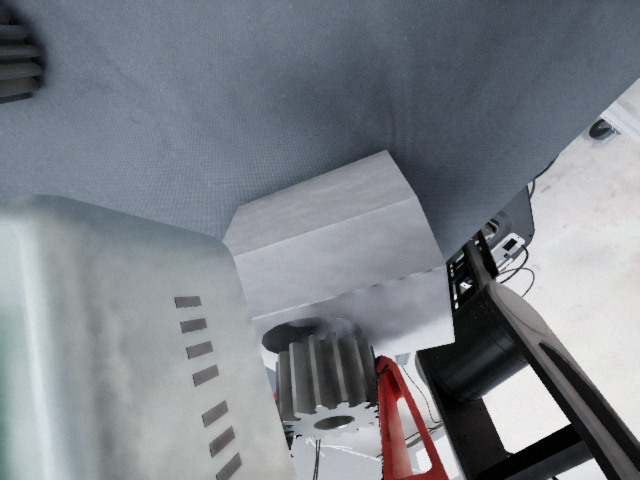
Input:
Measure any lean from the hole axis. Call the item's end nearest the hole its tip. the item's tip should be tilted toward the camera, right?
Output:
yes

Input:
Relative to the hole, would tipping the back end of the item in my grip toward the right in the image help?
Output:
No

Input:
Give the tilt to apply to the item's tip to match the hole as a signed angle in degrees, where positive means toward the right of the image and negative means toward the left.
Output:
+3°

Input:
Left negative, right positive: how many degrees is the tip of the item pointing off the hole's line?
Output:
-3°

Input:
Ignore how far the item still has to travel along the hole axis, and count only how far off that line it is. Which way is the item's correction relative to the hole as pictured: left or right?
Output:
Left

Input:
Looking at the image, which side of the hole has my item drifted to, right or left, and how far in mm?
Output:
Right, 4.5 mm

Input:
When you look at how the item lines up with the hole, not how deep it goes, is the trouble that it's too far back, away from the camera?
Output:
Yes

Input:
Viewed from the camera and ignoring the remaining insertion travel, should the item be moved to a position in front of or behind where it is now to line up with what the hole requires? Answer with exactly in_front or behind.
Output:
in_front
